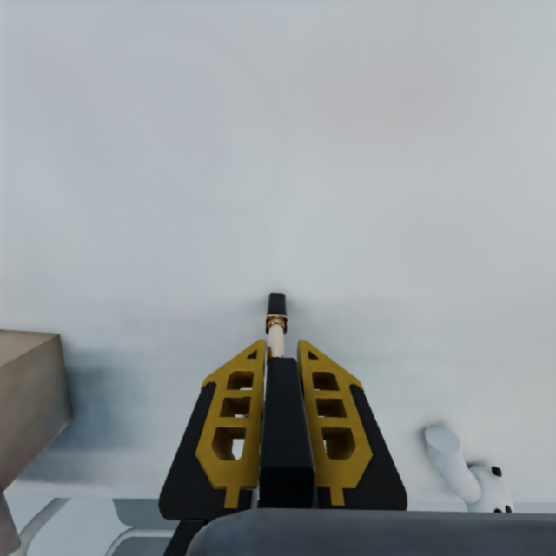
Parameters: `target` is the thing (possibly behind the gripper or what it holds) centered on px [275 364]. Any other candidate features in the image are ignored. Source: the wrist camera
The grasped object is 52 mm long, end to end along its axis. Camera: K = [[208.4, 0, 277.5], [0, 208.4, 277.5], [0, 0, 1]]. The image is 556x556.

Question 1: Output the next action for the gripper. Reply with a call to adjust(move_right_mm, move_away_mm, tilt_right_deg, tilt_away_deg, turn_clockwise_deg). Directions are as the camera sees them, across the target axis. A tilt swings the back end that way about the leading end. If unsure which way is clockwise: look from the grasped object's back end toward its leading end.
adjust(-3.3, -3.2, -1, 8, 0)
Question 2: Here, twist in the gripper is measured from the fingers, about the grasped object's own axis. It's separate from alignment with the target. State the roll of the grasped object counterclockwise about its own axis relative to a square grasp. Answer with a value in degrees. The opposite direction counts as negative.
+1
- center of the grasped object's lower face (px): (281, 371)
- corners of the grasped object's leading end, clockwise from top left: (267, 357), (297, 357), (296, 384), (267, 384)
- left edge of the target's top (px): (266, 364)
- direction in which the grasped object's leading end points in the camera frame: [-0.01, -0.15, 0.99]
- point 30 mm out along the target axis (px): (274, 419)
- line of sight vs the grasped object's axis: 33 deg
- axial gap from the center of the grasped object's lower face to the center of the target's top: 0.001 m
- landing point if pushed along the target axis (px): (281, 369)
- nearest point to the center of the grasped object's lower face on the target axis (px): (275, 365)
